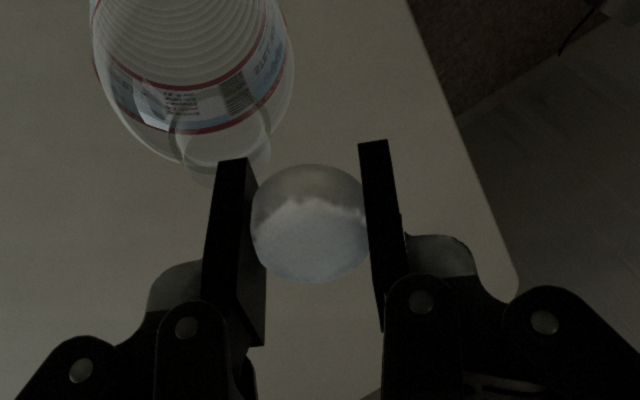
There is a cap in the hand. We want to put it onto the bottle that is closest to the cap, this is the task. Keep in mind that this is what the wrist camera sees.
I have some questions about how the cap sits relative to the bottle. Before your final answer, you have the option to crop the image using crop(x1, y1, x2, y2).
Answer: crop(90, 30, 430, 370)
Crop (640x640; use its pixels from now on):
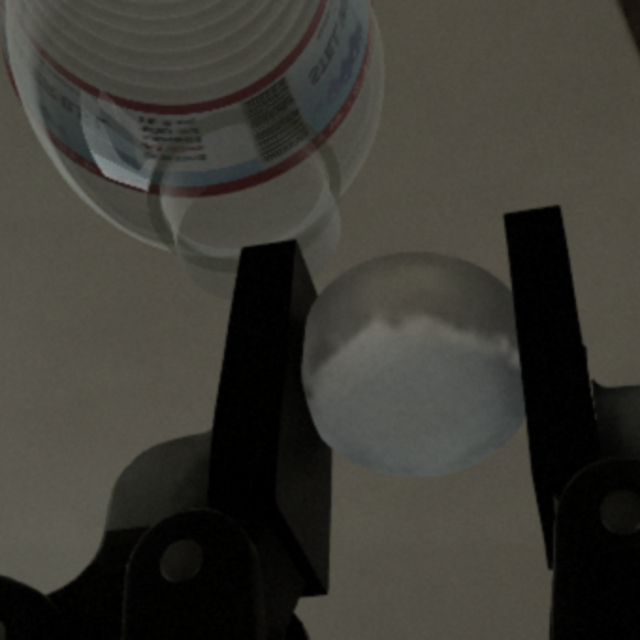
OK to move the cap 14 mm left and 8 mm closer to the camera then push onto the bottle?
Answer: No. Swing the cap's rear end 16 degrees right and 9 degrees farther from the camera, pivoting on its leading end. Then make that move, and push it straight on.
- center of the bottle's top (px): (260, 238)
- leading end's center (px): (416, 341)
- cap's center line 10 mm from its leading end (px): (416, 394)
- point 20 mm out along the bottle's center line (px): (292, 336)
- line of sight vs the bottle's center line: 38 degrees
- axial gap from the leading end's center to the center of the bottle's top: 21 mm
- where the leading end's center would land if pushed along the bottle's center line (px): (371, 241)
